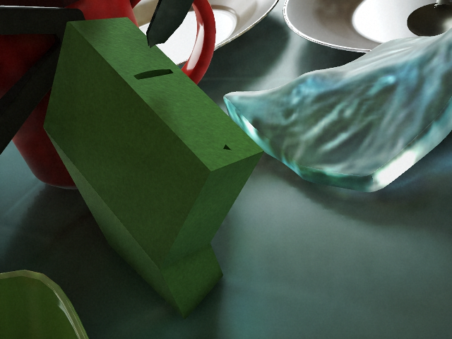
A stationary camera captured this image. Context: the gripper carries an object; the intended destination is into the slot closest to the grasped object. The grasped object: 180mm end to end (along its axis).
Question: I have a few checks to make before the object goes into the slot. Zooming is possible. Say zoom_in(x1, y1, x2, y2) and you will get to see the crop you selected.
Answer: zoom_in(110, 0, 230, 120)
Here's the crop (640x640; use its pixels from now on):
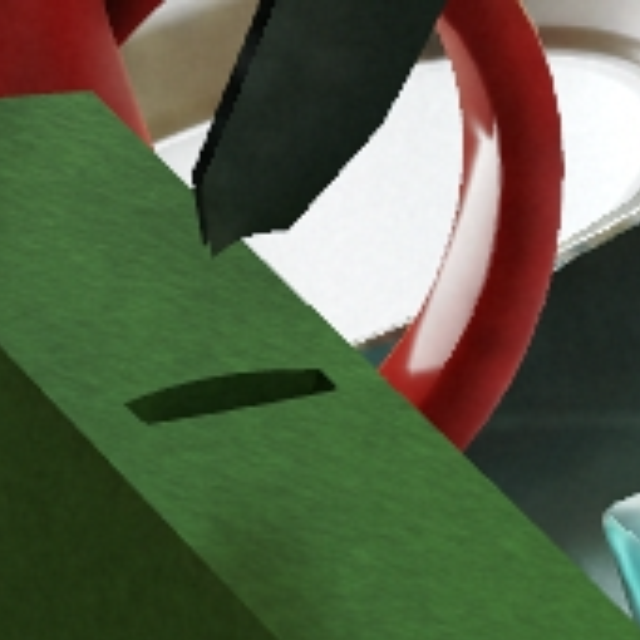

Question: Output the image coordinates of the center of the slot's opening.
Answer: x=231, y=392

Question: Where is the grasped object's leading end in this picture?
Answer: x=243, y=235

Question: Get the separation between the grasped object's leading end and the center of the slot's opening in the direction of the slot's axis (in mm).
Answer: 6.3 mm

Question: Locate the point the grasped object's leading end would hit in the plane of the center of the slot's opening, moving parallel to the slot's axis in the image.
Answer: x=213, y=319

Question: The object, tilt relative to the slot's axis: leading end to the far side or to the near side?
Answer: Far side

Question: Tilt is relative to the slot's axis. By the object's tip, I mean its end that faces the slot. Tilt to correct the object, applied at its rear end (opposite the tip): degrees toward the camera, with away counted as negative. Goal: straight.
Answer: -18.6°

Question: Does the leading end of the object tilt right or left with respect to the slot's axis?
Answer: Left

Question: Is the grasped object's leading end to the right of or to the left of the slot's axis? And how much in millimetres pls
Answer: Left, 2.5 mm

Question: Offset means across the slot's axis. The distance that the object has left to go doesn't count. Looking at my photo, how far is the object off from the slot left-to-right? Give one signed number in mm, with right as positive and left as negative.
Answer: -2.5 mm

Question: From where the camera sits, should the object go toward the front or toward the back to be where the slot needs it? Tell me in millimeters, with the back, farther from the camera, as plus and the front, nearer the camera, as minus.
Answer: -7.3 mm

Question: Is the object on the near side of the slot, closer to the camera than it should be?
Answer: No
